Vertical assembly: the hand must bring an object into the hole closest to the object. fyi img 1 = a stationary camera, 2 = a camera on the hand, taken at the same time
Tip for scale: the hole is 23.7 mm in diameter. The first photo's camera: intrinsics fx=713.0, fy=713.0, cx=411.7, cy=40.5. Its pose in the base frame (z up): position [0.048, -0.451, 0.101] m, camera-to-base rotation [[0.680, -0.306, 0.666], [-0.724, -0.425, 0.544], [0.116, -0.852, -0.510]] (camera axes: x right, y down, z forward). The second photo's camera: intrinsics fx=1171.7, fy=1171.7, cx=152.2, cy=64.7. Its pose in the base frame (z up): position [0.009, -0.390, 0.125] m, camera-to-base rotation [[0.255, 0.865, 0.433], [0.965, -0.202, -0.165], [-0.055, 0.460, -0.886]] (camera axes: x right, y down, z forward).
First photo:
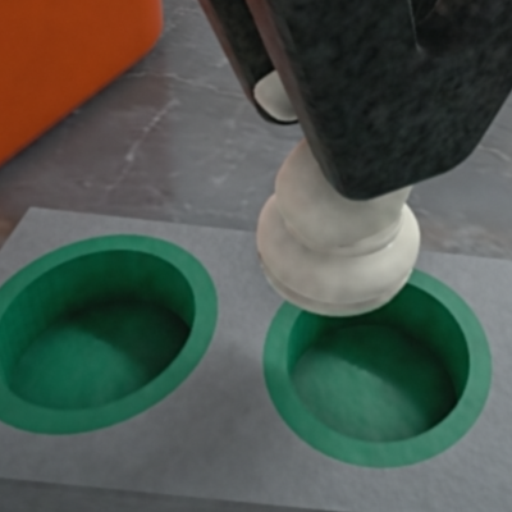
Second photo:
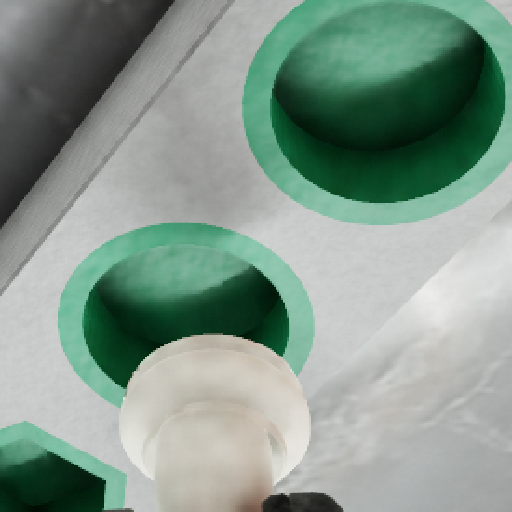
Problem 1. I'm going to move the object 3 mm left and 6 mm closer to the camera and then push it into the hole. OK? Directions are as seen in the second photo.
No. That move goes the wrong way. Swing the object's back end 4° closer to the camera, pivoting on its leading end. Move the object 3 mm left and 6 mm farther from the camera. Then push it straight in.
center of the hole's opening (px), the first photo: [379, 350]
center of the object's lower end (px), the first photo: [335, 258]
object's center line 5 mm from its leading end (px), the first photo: [340, 226]
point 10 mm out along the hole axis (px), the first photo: [386, 299]
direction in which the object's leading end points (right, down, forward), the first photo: [-0.17, 0.87, 0.47]
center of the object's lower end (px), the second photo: [214, 394]
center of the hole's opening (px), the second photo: [185, 328]
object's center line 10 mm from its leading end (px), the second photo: [214, 476]
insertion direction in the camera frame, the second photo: [0.06, -0.46, 0.89]
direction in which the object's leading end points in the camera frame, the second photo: [0.04, -0.52, 0.85]
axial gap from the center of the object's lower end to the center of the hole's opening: 17 mm
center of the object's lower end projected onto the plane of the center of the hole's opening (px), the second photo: [215, 289]
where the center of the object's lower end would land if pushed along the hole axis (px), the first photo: [327, 348]
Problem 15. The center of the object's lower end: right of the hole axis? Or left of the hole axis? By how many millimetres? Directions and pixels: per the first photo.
7 mm left
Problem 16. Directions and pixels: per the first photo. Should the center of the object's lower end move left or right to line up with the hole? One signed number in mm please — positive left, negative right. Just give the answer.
-7
